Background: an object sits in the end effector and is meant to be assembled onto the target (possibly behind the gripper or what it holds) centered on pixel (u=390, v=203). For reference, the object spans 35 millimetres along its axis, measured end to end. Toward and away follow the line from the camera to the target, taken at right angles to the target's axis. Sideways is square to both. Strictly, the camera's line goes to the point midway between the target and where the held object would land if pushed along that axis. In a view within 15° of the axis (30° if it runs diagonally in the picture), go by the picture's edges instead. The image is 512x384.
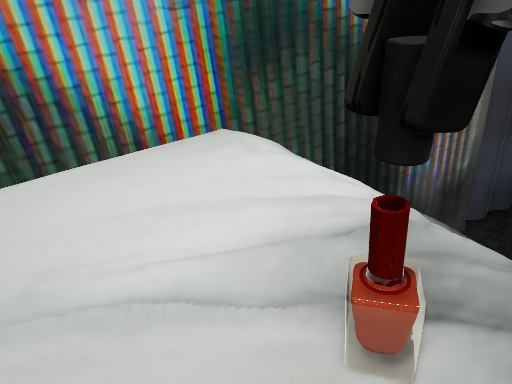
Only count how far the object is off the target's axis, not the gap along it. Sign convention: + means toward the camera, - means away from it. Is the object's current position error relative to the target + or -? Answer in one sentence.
The error is -.
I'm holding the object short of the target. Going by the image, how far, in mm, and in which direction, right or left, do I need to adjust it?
1.7 mm, left
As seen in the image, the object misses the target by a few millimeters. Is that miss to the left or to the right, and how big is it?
To the right, 1.7 mm
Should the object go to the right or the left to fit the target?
It should go to the left.
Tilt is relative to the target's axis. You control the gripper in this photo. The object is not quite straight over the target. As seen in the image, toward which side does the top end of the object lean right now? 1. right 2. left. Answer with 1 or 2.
1
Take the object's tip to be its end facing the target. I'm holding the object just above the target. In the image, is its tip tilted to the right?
No
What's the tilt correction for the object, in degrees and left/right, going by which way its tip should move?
3° right
